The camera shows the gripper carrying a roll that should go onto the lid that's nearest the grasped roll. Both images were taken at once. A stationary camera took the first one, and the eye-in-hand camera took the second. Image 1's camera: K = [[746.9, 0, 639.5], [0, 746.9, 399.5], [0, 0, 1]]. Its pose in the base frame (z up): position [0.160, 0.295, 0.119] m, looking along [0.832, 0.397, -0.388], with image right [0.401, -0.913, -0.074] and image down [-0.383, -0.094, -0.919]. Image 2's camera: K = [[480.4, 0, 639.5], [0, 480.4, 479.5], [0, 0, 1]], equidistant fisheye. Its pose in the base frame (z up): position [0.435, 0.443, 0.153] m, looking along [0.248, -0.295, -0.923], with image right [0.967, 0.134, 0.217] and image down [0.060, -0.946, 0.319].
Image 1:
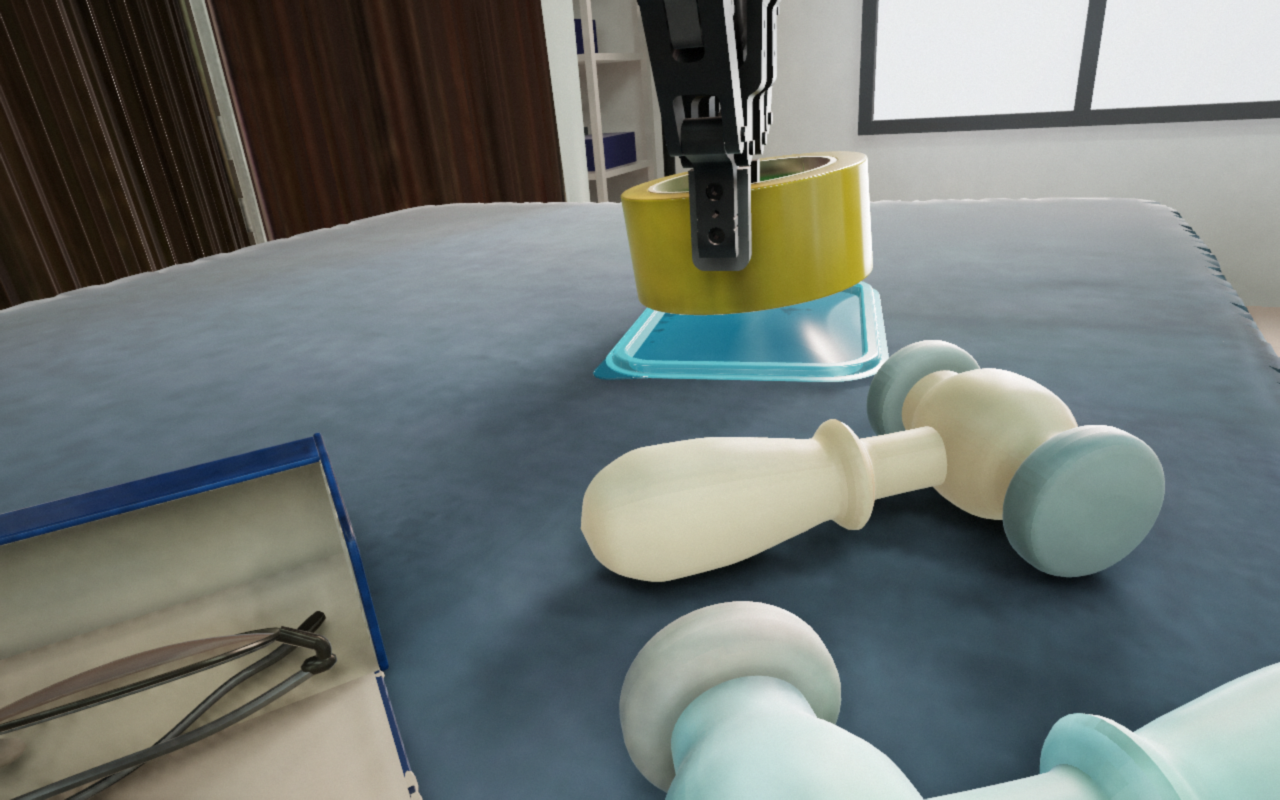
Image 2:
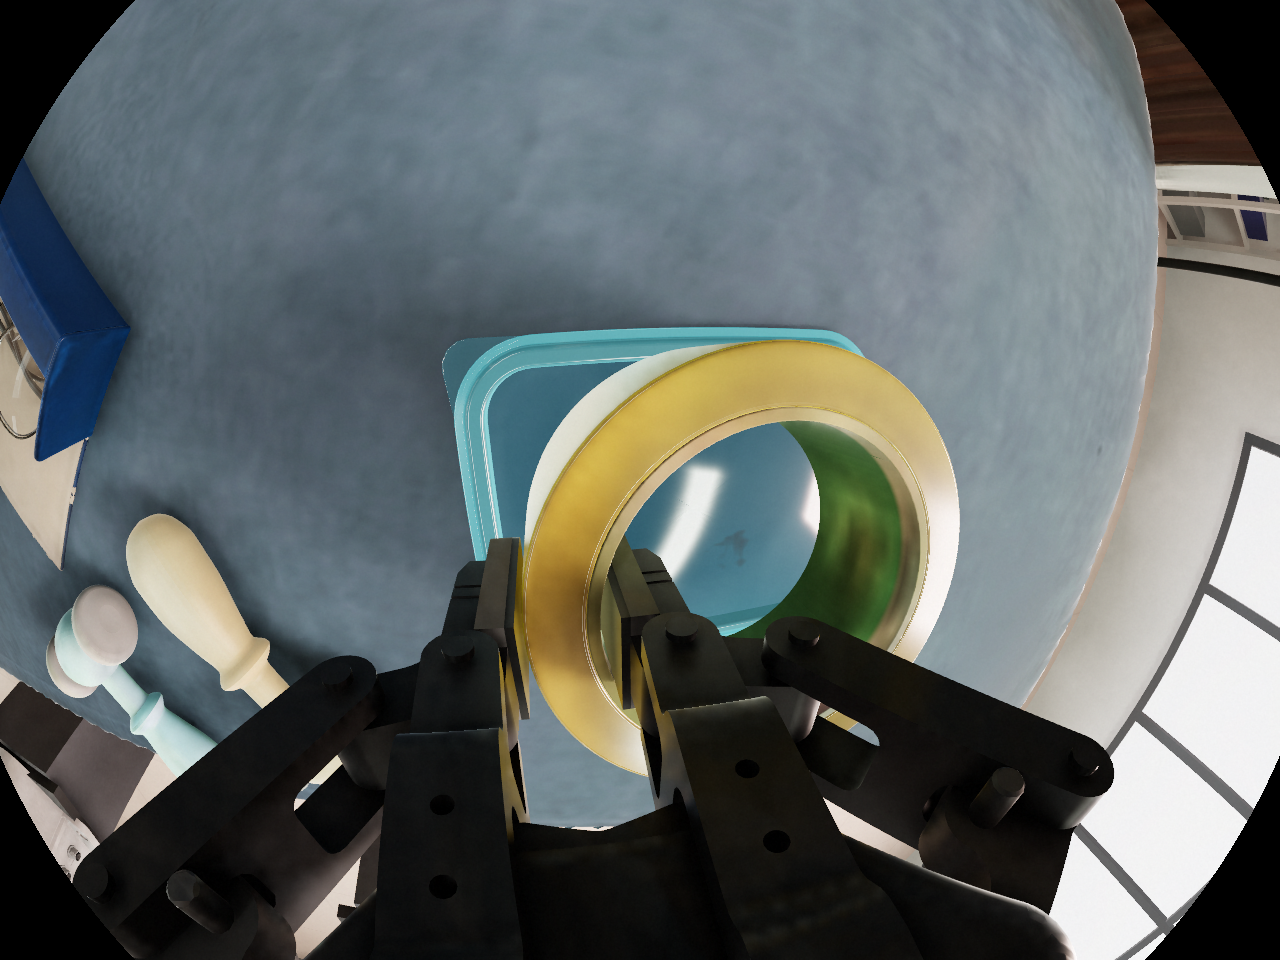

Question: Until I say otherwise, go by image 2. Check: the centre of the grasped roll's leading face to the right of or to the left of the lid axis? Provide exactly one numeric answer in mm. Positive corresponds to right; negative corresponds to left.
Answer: -1.3
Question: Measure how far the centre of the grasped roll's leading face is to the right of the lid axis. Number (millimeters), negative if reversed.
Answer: -1.3
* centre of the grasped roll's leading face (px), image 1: (752, 279)
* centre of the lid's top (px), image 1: (754, 314)
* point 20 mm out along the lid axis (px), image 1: (753, 272)
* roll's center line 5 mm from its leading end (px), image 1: (750, 269)
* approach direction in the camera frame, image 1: [0.07, 0.92, 0.39]
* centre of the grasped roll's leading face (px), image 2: (708, 531)
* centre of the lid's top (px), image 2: (694, 510)
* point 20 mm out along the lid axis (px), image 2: (716, 536)
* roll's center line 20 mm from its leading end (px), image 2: (734, 556)
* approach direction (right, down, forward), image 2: [-0.22, -0.32, 0.92]
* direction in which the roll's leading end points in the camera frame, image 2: [-0.20, -0.23, 0.95]
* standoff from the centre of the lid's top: 17.1 mm
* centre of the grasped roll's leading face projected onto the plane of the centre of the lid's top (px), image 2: (690, 509)
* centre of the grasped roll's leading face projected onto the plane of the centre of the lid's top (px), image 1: (752, 315)
